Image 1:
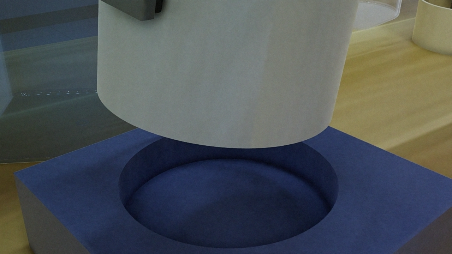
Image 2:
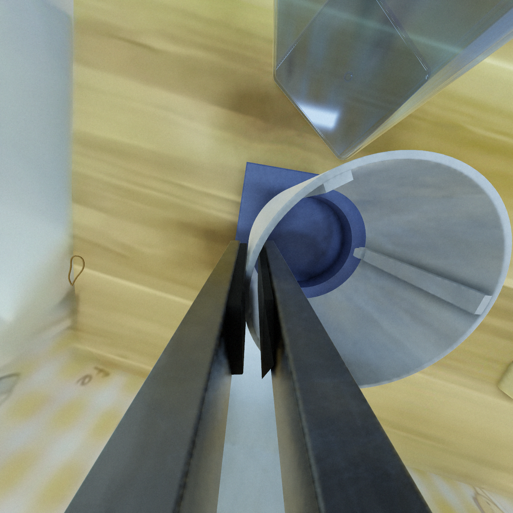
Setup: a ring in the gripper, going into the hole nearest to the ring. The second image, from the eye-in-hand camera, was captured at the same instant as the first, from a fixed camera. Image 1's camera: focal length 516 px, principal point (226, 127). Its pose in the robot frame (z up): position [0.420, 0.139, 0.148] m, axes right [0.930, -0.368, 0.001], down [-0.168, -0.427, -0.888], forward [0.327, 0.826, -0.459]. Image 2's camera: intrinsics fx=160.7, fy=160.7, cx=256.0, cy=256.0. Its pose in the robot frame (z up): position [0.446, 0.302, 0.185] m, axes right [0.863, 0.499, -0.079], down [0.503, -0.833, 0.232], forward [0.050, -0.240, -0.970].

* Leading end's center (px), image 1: (216, 92)
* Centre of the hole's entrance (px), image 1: (228, 175)
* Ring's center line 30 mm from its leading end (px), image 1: (227, 9)
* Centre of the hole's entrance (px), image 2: (302, 244)
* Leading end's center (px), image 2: (308, 248)
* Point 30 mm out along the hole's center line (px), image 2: (311, 250)
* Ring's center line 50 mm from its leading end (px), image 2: (350, 281)
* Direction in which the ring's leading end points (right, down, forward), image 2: [-0.02, -0.31, 0.95]
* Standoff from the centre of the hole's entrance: 35.8 mm
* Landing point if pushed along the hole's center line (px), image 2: (299, 241)
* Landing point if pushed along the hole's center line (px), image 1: (217, 177)

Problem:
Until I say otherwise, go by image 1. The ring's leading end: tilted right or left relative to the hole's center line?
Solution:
Left

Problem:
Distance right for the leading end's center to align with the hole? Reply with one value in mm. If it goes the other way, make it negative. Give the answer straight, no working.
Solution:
4.4

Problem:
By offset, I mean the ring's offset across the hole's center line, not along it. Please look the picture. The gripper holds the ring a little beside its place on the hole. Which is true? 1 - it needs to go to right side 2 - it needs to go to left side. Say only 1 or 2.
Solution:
1

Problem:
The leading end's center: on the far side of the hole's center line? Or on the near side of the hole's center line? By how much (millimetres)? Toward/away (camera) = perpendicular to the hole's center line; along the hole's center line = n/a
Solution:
Near side, 1.1 mm

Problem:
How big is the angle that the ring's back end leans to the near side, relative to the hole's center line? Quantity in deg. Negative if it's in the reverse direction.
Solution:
-1.8

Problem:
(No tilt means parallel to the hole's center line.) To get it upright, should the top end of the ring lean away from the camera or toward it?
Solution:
toward

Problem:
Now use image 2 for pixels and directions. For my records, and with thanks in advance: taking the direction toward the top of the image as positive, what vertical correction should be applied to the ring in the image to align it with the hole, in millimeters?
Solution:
-2.7 mm

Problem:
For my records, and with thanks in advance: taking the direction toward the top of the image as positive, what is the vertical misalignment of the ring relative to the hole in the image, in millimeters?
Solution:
+2.7 mm

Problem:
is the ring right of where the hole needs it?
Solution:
no

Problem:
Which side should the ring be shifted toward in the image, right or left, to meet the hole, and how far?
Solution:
Right, 3.6 mm
